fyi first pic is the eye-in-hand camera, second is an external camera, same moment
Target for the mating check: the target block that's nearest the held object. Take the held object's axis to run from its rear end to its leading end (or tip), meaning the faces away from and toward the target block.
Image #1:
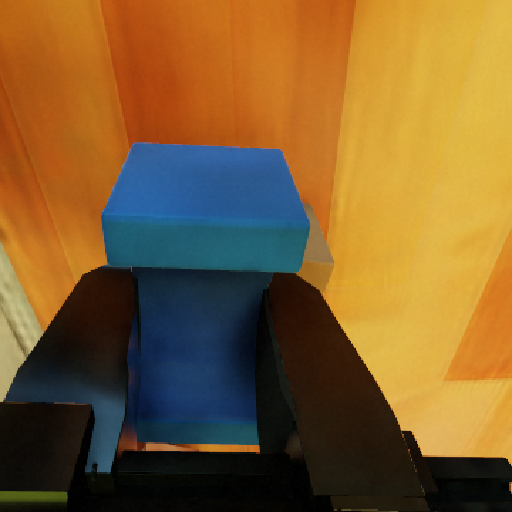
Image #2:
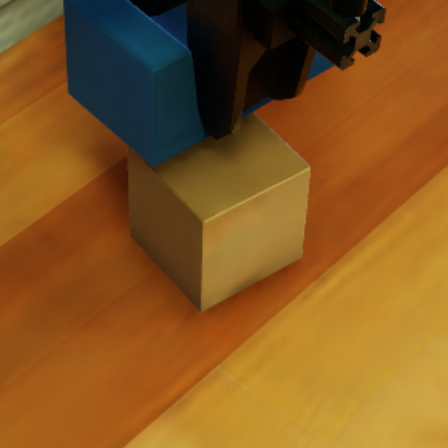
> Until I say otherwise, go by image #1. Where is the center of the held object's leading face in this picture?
(202, 264)

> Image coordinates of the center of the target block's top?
(267, 300)

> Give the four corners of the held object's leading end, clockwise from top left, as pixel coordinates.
(132, 140), (282, 147), (250, 349), (146, 346)

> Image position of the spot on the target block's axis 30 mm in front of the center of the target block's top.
(283, 403)

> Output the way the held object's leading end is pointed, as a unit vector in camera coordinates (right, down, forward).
[-0.01, -0.57, 0.83]

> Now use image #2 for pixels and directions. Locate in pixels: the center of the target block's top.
(218, 154)

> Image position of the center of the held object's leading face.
(213, 75)

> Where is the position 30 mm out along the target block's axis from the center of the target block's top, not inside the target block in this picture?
(222, 48)

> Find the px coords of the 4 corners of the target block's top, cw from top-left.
(123, 142), (234, 90), (313, 166), (202, 223)

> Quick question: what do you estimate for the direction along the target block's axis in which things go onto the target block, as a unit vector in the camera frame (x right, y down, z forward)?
[-0.08, 0.64, 0.76]

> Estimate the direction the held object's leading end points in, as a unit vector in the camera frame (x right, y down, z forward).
[-0.10, 0.65, 0.76]

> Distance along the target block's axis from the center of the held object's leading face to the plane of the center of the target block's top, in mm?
2.8 mm

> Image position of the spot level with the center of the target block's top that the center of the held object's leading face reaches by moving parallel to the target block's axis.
(213, 84)

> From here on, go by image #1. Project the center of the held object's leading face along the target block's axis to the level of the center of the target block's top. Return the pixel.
(202, 257)

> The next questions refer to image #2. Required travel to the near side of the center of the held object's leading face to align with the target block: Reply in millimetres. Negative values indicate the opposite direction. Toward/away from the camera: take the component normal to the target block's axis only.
22.4

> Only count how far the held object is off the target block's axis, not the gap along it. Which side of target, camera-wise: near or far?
Far.

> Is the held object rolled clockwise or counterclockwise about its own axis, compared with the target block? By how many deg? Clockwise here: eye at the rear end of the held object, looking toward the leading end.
counterclockwise, 5°

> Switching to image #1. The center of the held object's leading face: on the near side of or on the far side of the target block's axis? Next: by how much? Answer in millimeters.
near side, 16.1 mm

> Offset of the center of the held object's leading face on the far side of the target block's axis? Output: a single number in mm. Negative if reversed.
-16.1

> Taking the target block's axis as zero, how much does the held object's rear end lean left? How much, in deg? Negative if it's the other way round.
-1
